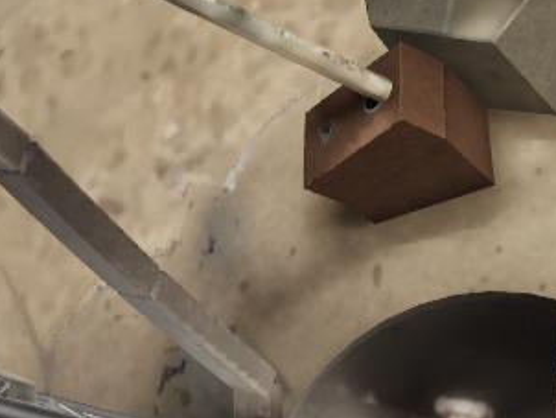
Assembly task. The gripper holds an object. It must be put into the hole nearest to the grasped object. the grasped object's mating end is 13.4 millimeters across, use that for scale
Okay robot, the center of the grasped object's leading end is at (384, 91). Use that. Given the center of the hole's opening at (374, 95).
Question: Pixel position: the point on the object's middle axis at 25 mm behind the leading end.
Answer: (349, 74)
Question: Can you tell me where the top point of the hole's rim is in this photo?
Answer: (380, 82)
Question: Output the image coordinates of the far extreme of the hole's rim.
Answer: (367, 92)
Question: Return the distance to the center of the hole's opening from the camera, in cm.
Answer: 68.1 cm
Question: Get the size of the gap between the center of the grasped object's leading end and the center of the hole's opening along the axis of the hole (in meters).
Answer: 0.0010
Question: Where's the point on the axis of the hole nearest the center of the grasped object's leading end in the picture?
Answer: (372, 95)
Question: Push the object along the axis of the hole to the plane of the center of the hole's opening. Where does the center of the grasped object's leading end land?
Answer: (385, 91)
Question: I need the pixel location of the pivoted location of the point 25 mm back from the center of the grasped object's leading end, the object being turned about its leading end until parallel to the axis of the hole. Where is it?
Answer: (349, 74)
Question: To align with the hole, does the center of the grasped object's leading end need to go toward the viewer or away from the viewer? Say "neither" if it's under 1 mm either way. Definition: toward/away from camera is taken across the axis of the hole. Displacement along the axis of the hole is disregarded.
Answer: away
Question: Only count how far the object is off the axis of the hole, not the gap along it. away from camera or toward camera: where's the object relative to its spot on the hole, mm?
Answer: toward camera, 9.3 mm
